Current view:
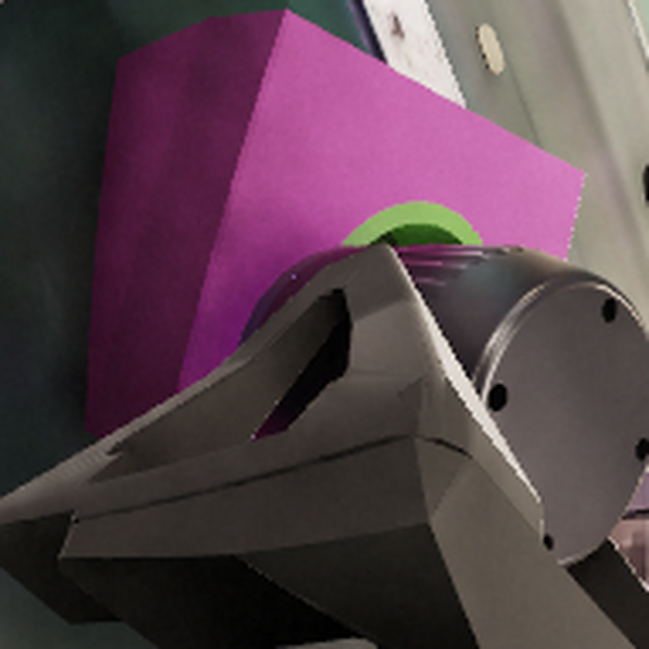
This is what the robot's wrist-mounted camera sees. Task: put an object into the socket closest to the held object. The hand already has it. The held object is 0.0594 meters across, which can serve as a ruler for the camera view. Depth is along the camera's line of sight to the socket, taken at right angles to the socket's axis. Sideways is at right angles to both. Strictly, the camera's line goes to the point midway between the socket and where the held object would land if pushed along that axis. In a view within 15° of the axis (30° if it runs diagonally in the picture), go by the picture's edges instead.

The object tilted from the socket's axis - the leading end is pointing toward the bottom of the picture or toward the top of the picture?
Down
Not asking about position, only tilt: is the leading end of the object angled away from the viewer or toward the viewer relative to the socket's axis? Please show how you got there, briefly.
If it were straight, the object would be seen about 45° from end-on
It's seen about 37° from end-on
Its back end leans 45 - 37 = 8° toward the viewer, so its leading end points away from the viewer
=> Away
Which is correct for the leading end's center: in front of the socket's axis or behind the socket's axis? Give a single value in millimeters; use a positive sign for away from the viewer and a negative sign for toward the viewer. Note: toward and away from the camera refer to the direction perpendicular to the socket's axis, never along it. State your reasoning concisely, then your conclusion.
Leading end at (345, 375), socket at (409, 341)
Gap along the axis ≈ 9.3 mm
Pushed straight in, it lands at (318, 364)
Its miss has a component of 78.1 px toward the viewer
Scale that way ≈ 2.97 px/mm
Offset = 78.1 / 2.97 = 26.3 mm
=> -26.3
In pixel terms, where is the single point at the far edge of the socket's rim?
(477, 365)
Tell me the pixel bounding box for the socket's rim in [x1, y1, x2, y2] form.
[315, 223, 485, 453]
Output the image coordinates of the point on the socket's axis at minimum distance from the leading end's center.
(436, 349)
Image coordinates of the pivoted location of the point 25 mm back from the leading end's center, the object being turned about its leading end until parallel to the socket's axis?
(429, 406)
